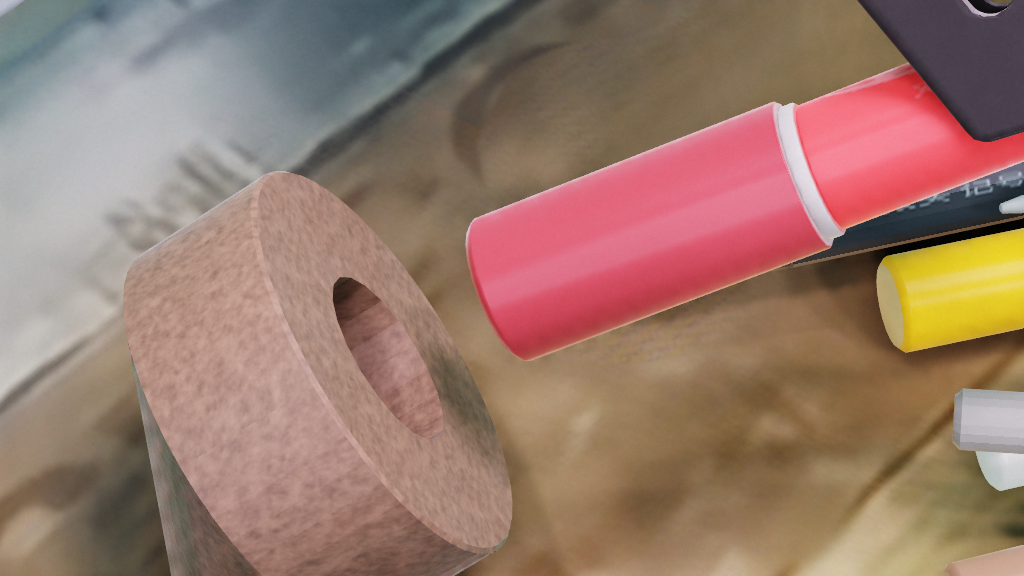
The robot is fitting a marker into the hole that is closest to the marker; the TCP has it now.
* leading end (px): (495, 292)
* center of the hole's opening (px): (388, 357)
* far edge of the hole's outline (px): (413, 342)
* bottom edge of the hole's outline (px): (438, 438)
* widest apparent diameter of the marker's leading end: 152 px
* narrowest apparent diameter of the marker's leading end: 40 px
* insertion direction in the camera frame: [-0.82, 0.50, 0.27]
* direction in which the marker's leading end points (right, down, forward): [-0.90, 0.35, 0.26]
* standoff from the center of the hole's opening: 17.2 mm
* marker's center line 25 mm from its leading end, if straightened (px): (654, 194)
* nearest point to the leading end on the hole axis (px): (495, 292)
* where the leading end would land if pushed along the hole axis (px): (388, 358)
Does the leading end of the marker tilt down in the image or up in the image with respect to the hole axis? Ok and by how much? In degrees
10.3 deg up
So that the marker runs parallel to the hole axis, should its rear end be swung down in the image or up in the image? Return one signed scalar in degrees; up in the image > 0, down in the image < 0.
10.3
